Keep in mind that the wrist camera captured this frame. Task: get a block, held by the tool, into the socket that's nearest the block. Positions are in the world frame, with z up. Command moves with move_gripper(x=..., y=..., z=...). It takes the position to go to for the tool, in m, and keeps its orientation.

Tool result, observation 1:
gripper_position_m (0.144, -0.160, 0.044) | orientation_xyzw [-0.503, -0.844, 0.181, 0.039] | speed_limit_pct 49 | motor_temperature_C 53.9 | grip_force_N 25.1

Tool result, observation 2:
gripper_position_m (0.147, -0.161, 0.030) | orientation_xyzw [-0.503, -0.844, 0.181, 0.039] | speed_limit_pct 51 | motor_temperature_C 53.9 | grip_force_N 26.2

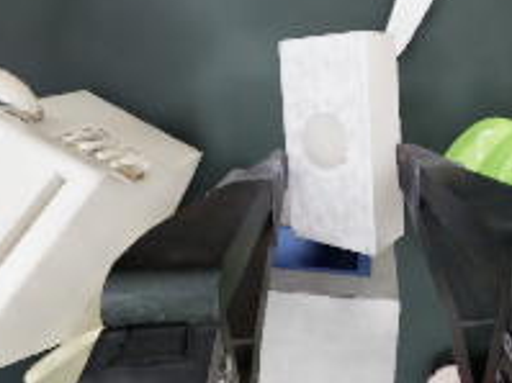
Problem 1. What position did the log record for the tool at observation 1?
(0.144, -0.160, 0.044)
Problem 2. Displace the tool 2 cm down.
move_gripper(x=0.147, y=-0.161, z=0.010)
